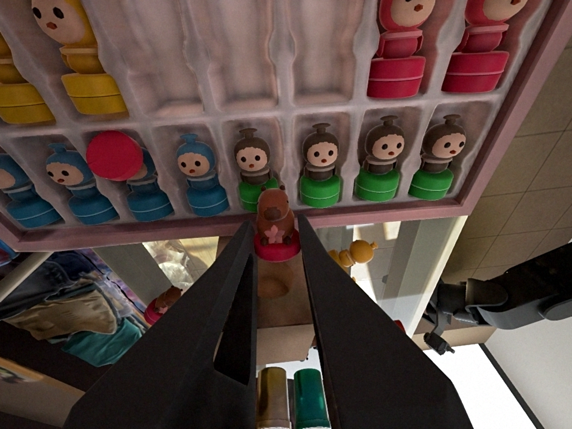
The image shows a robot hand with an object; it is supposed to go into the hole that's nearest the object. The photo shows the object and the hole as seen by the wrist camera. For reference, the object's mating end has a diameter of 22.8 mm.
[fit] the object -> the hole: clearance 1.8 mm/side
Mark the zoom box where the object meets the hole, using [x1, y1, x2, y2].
[200, 140, 390, 330]
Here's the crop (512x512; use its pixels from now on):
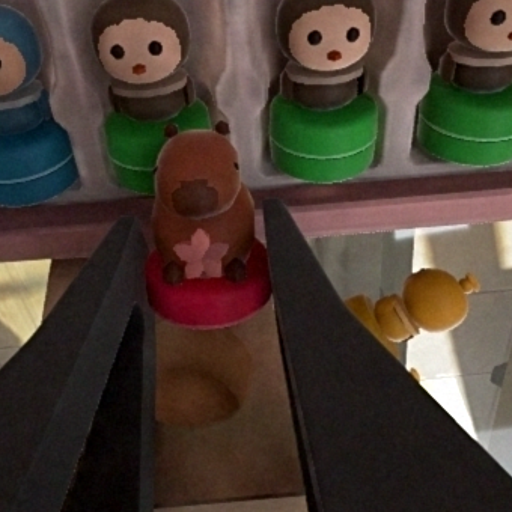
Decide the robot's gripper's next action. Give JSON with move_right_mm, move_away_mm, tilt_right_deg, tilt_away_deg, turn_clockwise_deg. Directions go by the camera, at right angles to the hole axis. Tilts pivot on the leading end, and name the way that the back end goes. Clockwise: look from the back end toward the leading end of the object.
{"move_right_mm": -2.5, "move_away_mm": -0.3, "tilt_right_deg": 9, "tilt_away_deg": -7, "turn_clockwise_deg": 0}
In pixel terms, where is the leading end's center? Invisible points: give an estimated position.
[209, 286]
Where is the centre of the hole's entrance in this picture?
[189, 367]
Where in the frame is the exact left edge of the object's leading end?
[146, 288]
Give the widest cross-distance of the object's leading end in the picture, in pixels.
127 px
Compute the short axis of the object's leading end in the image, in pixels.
78 px
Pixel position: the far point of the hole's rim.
[194, 317]
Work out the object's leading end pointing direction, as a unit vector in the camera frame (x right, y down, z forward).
[0.06, 0.87, 0.49]
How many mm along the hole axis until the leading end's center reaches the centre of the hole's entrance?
23.0 mm
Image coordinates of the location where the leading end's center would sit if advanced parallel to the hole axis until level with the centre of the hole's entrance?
[201, 367]
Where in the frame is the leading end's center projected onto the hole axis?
[196, 286]
